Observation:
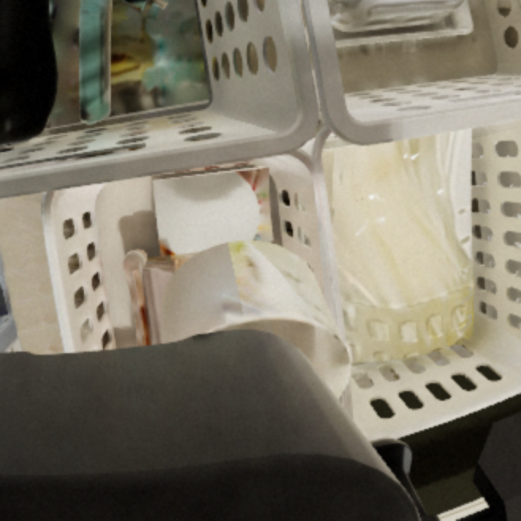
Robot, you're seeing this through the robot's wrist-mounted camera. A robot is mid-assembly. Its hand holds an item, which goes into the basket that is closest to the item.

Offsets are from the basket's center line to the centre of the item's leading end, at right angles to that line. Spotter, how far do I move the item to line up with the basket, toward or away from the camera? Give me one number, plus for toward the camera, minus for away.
-19.3 mm
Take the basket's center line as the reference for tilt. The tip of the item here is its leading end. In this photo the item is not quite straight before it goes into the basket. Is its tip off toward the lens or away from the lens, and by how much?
Toward the lens, 23°
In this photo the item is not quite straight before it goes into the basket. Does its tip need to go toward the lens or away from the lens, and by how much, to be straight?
Away from the lens, 23°
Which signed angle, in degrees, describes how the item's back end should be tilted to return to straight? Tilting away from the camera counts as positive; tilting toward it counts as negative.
-23°
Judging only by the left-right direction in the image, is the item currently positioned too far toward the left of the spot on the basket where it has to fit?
No
